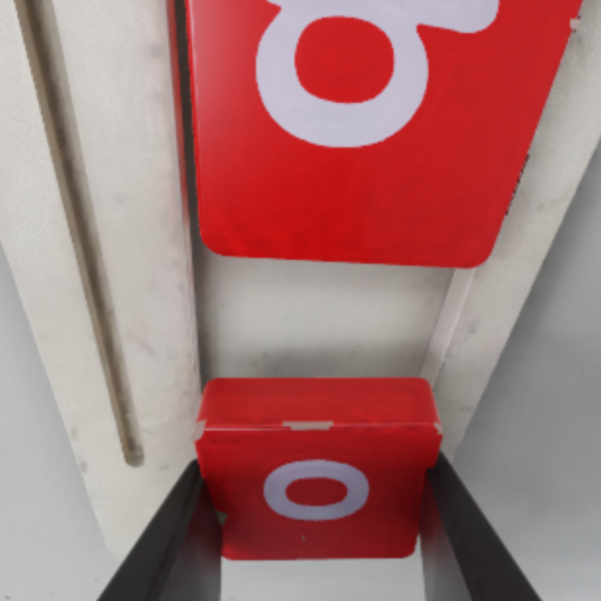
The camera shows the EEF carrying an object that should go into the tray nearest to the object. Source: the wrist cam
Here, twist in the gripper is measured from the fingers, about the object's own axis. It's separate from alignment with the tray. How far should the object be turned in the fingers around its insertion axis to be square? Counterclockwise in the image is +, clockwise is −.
3°
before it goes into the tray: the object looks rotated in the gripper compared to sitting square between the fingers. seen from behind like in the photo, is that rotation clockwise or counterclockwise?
clockwise
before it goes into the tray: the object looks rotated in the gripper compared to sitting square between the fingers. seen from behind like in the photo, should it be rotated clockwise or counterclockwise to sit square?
counterclockwise
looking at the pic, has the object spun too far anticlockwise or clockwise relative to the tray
anticlockwise
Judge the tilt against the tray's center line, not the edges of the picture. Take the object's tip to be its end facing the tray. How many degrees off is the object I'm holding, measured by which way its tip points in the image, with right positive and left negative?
5°
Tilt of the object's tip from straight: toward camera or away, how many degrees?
Away, 3°
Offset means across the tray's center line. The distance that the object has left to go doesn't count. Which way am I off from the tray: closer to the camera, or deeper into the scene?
Deeper into the scene.
